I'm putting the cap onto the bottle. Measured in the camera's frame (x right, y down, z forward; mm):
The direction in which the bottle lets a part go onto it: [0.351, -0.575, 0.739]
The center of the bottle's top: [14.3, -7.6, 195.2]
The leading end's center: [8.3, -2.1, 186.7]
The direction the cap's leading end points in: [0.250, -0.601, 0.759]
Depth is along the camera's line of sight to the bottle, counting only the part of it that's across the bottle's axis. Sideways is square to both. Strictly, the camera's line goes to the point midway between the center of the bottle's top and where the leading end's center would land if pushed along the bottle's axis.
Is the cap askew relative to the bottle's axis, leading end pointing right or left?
Left
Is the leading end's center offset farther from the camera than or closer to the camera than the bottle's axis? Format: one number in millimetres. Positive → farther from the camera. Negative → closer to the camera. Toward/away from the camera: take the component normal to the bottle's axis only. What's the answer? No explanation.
0.0
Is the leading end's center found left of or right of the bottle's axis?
Left
